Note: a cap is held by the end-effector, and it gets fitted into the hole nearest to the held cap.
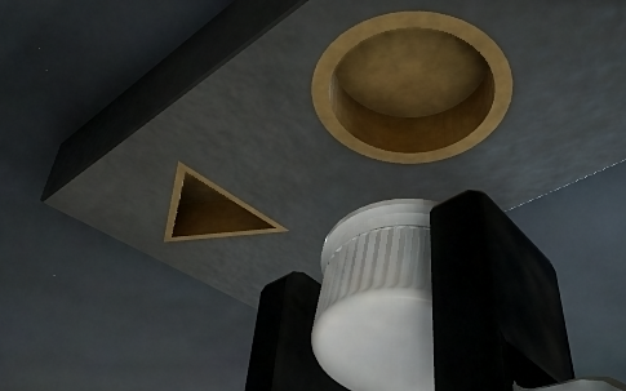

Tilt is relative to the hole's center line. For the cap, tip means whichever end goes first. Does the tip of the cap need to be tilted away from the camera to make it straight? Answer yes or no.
no
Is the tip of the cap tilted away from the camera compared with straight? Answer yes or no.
yes
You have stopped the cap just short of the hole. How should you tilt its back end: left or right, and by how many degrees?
Right, 5°
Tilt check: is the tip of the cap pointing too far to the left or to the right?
right
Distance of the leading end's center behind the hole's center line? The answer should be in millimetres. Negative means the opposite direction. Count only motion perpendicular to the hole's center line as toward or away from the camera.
-1.6
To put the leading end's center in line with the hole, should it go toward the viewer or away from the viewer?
away
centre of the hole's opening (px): [411, 97]
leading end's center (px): [414, 265]
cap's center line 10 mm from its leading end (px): [409, 319]
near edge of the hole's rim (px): [410, 27]
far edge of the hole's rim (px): [412, 153]
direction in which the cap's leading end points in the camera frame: [0.09, -0.73, 0.68]
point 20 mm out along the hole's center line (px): [413, 182]
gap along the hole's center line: 37.1 mm
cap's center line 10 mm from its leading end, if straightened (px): [415, 326]
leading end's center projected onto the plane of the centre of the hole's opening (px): [410, 90]
